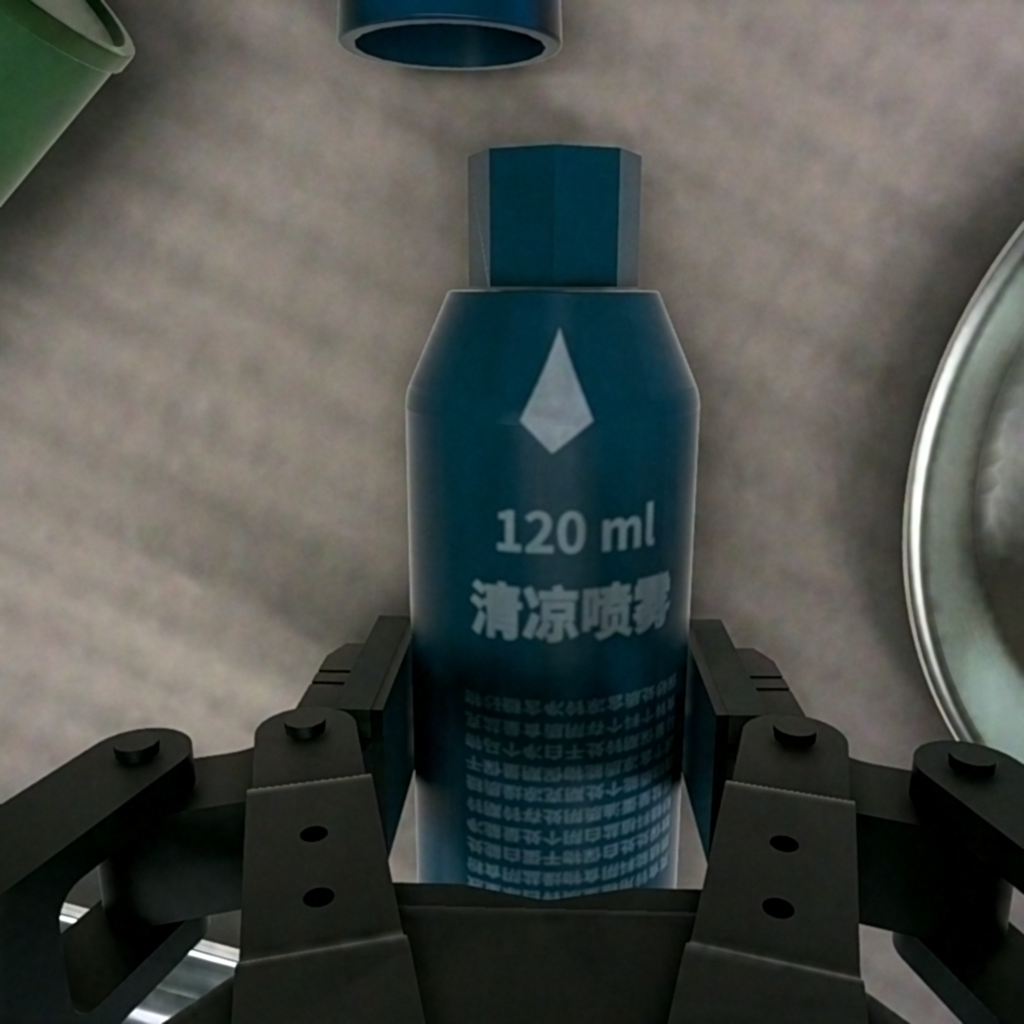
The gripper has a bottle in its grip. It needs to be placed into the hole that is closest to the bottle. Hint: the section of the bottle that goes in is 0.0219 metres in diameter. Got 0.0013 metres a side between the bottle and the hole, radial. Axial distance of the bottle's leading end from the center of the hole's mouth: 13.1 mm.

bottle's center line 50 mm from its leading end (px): (550, 512)
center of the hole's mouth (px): (450, 47)
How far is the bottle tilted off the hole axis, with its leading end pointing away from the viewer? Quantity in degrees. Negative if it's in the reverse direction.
0
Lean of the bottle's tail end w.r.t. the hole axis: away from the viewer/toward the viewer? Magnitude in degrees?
0°
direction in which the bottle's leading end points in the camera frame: [0.00, -0.97, -0.24]
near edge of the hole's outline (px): (444, 23)
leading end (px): (554, 156)
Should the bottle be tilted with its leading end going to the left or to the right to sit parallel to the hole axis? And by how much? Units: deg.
right, 1°
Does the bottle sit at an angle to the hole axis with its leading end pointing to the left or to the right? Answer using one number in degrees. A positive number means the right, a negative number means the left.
-1
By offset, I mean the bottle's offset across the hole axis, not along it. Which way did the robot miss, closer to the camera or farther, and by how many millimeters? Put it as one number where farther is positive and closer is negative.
+1.4 mm
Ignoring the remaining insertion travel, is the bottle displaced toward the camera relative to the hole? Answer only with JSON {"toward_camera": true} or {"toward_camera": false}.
{"toward_camera": false}
